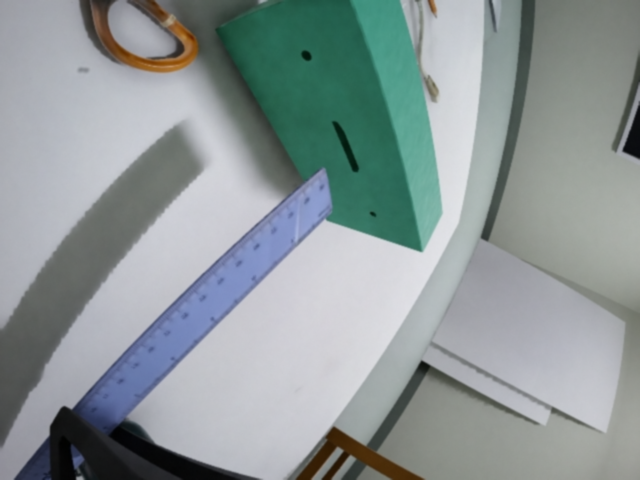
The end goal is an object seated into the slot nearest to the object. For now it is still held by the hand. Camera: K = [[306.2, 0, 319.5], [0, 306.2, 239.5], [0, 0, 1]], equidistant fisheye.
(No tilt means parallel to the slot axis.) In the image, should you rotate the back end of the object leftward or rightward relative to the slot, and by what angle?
Rightward, 9°
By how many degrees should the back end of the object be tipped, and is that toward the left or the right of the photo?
9°, toward the right.
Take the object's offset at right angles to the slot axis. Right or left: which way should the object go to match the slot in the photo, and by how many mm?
Left, 5.8 mm
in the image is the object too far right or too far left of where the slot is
too far right
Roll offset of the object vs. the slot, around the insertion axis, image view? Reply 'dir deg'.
cw 11
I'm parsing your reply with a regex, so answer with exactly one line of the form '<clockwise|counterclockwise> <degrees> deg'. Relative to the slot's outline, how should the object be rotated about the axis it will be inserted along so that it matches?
counterclockwise 11 deg
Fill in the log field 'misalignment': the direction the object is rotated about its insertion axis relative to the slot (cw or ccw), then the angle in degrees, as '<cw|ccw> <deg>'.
cw 11
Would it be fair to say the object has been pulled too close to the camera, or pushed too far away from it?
pushed
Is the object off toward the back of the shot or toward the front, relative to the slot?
Toward the back
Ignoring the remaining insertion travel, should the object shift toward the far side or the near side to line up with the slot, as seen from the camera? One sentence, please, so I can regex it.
It should shift toward the near side.
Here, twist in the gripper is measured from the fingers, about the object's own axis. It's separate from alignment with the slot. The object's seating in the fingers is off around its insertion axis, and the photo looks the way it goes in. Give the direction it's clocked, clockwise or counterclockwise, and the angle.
clockwise, 7°
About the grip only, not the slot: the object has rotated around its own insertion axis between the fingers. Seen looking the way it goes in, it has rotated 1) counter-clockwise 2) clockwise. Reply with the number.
2
